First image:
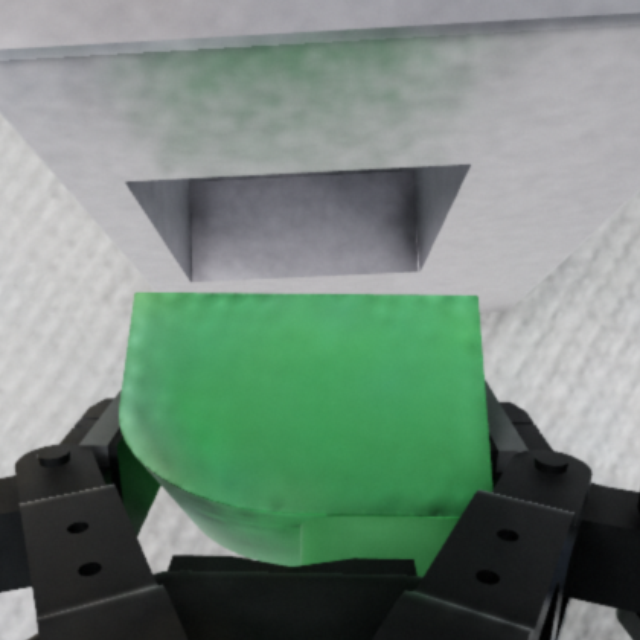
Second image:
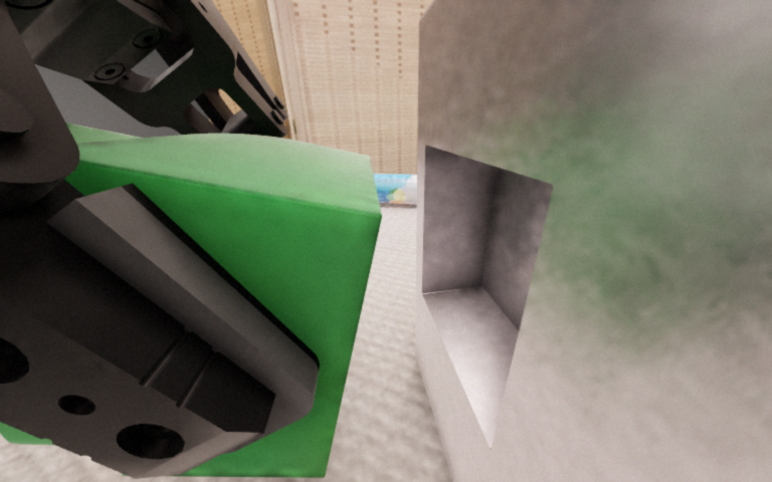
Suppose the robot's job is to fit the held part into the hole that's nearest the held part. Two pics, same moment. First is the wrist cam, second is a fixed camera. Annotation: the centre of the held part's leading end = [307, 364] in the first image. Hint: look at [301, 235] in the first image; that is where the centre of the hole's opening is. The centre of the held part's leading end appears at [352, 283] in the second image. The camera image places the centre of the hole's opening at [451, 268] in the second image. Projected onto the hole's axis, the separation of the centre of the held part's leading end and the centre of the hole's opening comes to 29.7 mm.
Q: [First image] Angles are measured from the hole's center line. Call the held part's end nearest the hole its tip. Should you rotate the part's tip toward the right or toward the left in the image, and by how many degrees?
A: Toward the left, 3.4°

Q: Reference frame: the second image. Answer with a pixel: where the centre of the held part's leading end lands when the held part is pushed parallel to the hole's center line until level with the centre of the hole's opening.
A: [452, 272]

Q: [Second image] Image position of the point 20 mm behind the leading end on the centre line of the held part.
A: [279, 273]

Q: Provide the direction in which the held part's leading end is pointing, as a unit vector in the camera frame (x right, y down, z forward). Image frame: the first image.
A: [0.03, -0.93, 0.37]

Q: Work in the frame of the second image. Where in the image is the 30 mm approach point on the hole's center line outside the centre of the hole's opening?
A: [350, 279]

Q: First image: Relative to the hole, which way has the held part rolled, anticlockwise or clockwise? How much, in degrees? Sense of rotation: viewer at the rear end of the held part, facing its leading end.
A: 0.1° clockwise

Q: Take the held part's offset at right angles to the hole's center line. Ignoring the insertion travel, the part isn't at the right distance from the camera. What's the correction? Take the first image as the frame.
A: Bring it closer to the camera.

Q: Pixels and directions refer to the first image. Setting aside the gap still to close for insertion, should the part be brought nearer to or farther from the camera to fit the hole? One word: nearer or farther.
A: nearer

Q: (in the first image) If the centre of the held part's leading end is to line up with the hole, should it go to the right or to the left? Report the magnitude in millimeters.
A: 0.3 mm left

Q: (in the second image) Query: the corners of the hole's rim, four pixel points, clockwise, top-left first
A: [425, 144], [553, 184], [490, 450], [421, 293]

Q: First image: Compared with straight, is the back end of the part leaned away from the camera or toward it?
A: Toward the camera

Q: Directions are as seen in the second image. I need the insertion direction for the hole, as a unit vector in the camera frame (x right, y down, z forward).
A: [0.99, -0.10, 0.11]

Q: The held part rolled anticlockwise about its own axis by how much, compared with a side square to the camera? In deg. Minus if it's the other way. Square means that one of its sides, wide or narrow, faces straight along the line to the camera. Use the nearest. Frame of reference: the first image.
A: 1.7

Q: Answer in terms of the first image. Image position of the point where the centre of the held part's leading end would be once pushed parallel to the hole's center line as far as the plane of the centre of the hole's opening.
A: [302, 237]

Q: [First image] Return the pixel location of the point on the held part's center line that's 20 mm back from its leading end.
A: [305, 450]

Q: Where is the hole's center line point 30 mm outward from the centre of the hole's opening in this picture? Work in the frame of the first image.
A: [306, 365]

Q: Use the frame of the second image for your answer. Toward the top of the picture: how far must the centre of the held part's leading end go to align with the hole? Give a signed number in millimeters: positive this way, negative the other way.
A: 1.0

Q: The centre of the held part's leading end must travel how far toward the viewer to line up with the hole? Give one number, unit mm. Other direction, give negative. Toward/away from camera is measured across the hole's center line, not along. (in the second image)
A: 0.3

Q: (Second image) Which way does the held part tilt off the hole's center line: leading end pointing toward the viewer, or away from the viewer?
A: away
